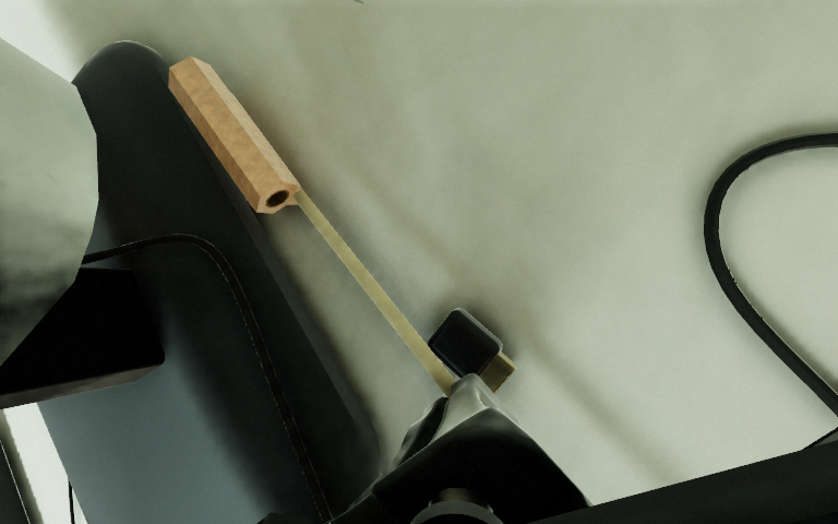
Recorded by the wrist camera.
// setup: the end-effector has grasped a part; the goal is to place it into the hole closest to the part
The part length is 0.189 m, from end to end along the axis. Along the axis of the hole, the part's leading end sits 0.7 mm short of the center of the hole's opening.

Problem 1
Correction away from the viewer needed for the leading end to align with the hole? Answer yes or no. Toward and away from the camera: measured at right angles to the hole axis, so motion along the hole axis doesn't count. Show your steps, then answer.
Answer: Leading end at (298, 194), hole at (277, 198)
Gap along the axis ≈ 0.7 mm
Pushed straight in, it lands at (297, 193)
Its miss has a component of 6.3 px away from the viewer
Scale that way ≈ 1.43 px/mm
Offset = 6.3 / 1.43 = 4.4 mm
=> no

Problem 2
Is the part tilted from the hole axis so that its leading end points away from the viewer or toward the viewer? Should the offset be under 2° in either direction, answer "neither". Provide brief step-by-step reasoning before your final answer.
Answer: If it were straight, the part would be seen about 62° from end-on
It's seen about 57° from end-on
Its rear end leans 62 - 57 = 5° toward the viewer, so its leading end points away from the viewer
=> away
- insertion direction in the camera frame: [-0.60, -0.77, 0.22]
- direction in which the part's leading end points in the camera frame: [-0.62, -0.73, 0.31]
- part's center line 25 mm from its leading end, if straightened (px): (338, 249)
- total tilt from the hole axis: 6°
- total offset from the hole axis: 7.9 mm
